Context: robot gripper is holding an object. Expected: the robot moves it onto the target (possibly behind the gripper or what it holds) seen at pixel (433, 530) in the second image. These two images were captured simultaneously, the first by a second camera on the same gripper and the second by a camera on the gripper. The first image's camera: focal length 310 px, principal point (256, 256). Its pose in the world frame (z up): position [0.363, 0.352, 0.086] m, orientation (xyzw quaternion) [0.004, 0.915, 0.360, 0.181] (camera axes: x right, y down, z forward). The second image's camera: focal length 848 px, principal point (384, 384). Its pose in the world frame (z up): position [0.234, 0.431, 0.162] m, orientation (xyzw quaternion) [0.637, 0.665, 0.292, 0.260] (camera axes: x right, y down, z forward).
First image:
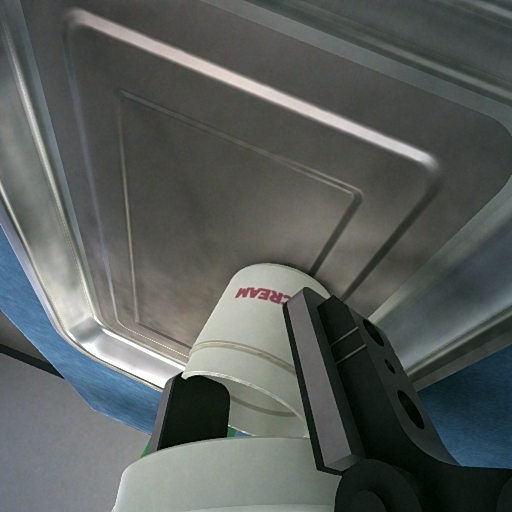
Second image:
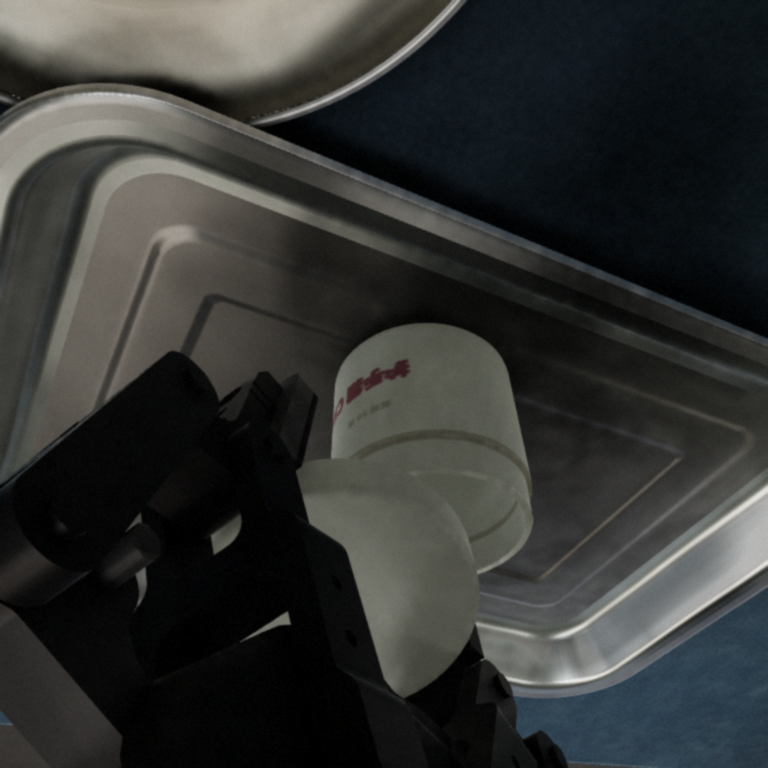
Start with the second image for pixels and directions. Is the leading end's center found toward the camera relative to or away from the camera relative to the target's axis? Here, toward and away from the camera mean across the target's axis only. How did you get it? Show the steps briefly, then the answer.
The second image: leading end at (339, 574), target at (433, 530)
The first image: leading end at (250, 478), target at (241, 410)
Let g be the gap along the axis, d the offset away from the second image's camera, and s the offset to the right in the second image
s ≈ -20.3 mm
In the second image it looks 7.2 mm out along the axis: 0.83 g + 0.56 d + 0.03 s = 7.2
In the first image it looks 6.7 mm across the axis (right is positive): -0.93 d + 0.37 s = 6.7
Solving: g = 19.7 mm, d = -15.3 mm
Answer: toward

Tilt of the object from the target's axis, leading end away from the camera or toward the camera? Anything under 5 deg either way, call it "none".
away

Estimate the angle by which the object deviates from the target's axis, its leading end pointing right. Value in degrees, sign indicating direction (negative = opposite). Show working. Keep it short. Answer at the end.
Leading end at (339, 574)
10 mm back along its center line: (339, 607)
If it were straight, that would be at (338, 620)
The difference has a component of 2.1 px right
At about 5.3 px/mm, that's 2.1 / 5.3 = 0.4 mm
Its back end leans asin(0.4 / 10) = 2° that way, so its leading end points left
Answer: -2
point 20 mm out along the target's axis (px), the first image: (216, 482)
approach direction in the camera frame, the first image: [0.33, -0.66, 0.68]
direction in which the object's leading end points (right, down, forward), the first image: [-0.04, -0.67, 0.74]
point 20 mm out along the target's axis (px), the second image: (439, 610)
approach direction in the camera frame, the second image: [-0.03, -0.72, 0.69]
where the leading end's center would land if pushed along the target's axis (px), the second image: (340, 493)
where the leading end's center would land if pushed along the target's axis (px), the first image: (276, 392)

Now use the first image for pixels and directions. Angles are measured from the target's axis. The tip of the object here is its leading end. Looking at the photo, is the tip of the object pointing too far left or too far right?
It's pointing too far left.

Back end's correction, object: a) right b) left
b
